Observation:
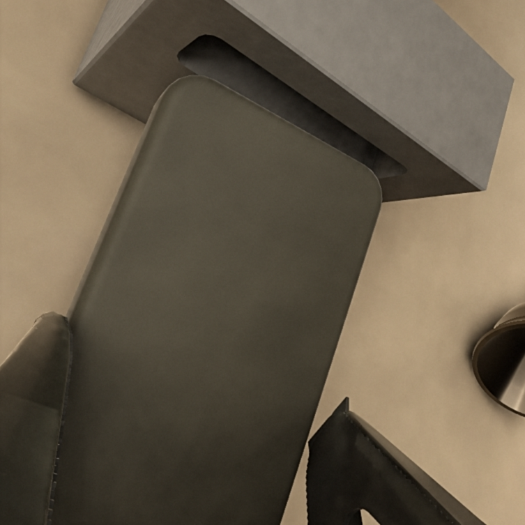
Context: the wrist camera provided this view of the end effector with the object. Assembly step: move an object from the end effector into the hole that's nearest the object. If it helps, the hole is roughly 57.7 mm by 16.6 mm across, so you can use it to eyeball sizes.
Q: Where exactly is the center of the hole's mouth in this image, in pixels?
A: (300, 118)
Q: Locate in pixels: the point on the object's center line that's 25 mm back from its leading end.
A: (246, 233)
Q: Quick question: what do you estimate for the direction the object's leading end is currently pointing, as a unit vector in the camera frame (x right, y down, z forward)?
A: [0.33, -0.93, 0.19]
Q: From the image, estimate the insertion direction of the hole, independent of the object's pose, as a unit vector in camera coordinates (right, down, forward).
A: [0.31, -0.93, 0.20]
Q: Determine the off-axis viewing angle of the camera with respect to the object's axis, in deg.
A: 66.2
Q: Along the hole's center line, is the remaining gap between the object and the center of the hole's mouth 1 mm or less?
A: no
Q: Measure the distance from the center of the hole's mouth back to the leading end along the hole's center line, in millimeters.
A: 3
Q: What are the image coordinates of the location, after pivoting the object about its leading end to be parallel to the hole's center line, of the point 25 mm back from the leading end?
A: (248, 233)
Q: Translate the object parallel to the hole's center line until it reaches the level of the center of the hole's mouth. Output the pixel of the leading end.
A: (288, 116)
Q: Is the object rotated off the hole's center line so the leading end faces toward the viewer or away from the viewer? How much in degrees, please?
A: 0.8 degrees toward
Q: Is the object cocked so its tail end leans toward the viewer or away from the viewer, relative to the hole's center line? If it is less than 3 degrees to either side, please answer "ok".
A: ok
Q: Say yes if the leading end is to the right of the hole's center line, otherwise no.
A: no
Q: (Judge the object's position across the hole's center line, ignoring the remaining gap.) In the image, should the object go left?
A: No
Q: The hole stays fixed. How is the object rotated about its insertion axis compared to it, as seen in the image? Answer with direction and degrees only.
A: counterclockwise 8.0 degrees
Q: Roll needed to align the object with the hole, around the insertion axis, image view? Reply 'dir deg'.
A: cw 8.0
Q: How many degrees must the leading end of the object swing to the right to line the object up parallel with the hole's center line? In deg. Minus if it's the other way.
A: -1.0
